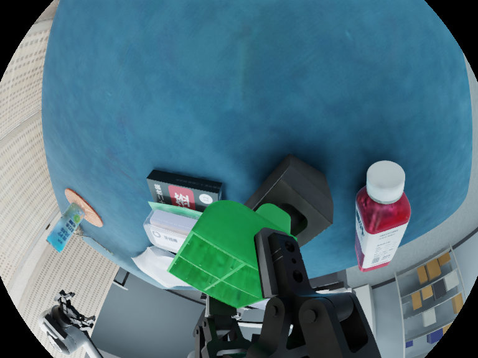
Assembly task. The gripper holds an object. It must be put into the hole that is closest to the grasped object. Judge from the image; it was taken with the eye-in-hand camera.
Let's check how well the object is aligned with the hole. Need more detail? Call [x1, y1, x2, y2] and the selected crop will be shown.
[220, 140, 380, 300]
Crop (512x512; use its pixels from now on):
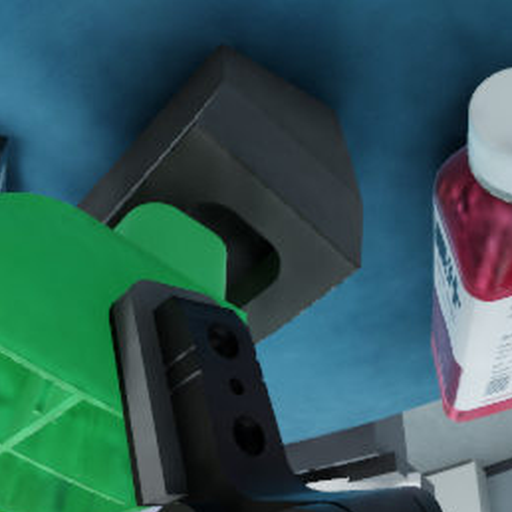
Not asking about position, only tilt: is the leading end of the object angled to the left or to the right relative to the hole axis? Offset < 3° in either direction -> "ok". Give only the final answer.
left
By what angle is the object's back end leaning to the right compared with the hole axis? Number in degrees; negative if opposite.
14
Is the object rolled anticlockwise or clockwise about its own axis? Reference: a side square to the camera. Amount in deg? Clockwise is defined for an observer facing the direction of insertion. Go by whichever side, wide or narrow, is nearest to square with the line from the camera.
25° clockwise
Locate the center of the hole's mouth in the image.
(177, 293)
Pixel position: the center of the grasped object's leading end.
(126, 287)
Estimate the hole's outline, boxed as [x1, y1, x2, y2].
[90, 202, 280, 363]
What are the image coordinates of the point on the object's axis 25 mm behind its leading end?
(108, 359)
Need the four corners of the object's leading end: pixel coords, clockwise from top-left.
(149, 189), (241, 249), (108, 360), (31, 315)
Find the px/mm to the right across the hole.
3.7
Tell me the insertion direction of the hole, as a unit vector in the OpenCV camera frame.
[0.46, -0.35, 0.82]
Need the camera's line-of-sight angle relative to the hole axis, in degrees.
41
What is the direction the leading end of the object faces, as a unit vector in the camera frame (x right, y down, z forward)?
[0.25, -0.46, 0.85]
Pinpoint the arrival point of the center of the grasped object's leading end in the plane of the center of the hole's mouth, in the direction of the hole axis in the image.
(133, 277)
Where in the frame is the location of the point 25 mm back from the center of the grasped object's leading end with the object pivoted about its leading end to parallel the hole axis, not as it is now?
(86, 347)
